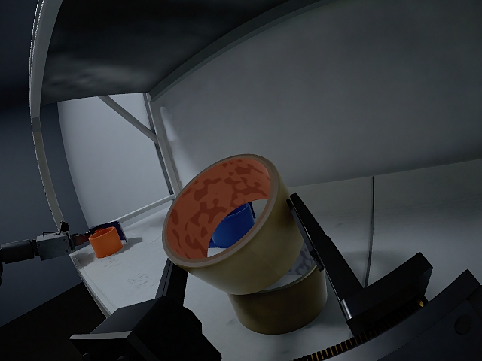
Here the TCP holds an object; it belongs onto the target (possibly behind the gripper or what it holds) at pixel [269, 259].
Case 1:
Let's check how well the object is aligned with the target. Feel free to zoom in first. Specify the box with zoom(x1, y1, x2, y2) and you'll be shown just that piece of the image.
zoom(140, 120, 380, 360)
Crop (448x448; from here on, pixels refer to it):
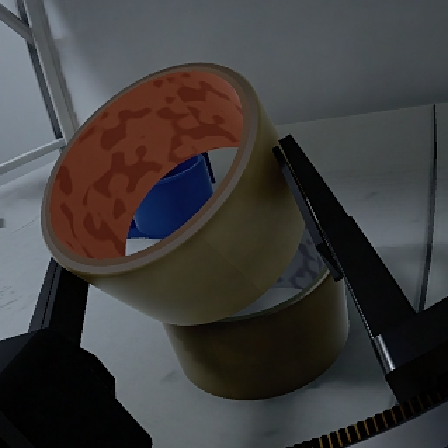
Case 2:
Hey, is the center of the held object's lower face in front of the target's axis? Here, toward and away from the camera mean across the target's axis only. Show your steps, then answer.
Leading end at (202, 222), target at (241, 259)
Gap along the axis ≈ 25.0 mm
Pushed straight on, it lands at (217, 271)
Its miss has a component of 4.7 px toward the viewer
Scale that way ≈ 1.2 px/mm
Offset = 4.7 / 1.2 = 3.9 mm
Final answer: Yes
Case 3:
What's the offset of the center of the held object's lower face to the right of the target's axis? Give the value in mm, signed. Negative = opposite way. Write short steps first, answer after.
Leading end at (202, 222), target at (241, 259)
Gap along the axis ≈ 25.0 mm
Pushed straight on, it lands at (217, 271)
Its miss has a component of 26.5 px to the left
Scale that way ≈ 2.32 px/mm
Offset = 26.5 / 2.32 = 11.4 mm
Final answer: -11.4
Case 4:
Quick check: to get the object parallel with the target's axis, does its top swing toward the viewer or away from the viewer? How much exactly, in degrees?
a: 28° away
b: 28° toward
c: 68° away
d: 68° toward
a
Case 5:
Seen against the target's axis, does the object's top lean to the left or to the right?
Left
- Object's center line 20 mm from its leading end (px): (177, 196)
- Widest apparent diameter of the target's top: 196 px
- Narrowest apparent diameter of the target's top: 103 px
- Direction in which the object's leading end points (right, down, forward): [0.49, 0.66, 0.57]
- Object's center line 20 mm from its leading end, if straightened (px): (188, 177)
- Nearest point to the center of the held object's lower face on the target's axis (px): (228, 210)
